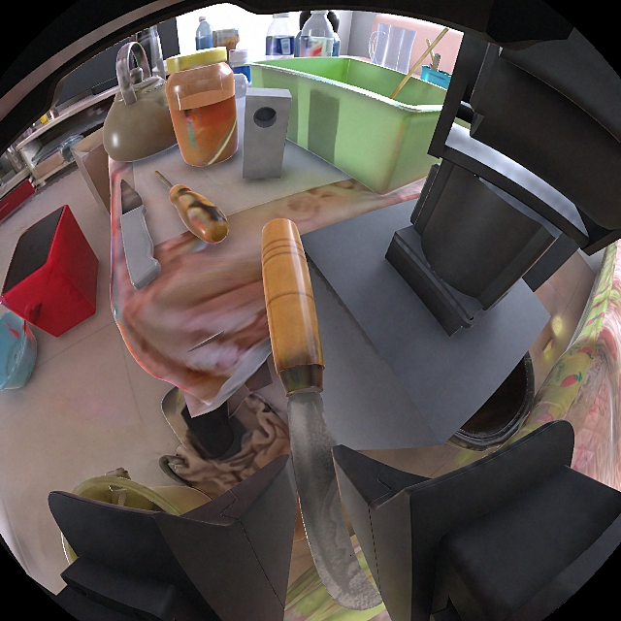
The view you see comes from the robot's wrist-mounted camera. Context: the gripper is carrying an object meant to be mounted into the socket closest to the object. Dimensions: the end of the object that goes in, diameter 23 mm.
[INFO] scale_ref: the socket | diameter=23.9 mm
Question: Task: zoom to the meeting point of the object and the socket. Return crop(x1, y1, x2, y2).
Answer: crop(100, 20, 480, 400)
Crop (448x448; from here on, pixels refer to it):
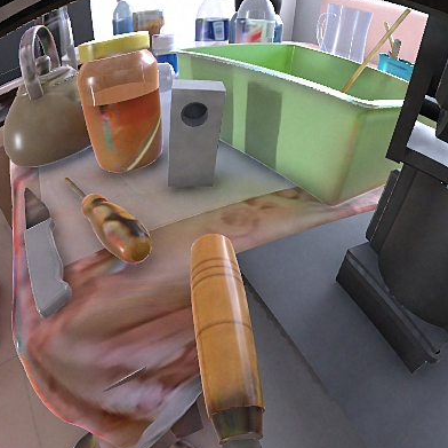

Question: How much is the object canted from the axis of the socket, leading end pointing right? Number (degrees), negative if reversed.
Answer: 0

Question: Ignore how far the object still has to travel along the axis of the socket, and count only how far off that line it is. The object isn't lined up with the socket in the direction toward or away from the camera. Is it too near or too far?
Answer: Too far

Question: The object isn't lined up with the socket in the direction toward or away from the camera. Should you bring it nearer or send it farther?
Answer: Nearer

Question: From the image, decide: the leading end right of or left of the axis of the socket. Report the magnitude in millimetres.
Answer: 0.6 mm right

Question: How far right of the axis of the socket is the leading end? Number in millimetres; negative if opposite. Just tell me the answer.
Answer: 0.6
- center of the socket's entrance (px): (194, 114)
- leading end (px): (211, 249)
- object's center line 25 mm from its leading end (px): (217, 287)
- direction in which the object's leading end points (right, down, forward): [-0.17, -0.85, 0.50]
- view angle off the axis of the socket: 19 degrees
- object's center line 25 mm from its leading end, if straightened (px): (216, 288)
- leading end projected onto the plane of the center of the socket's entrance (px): (197, 128)
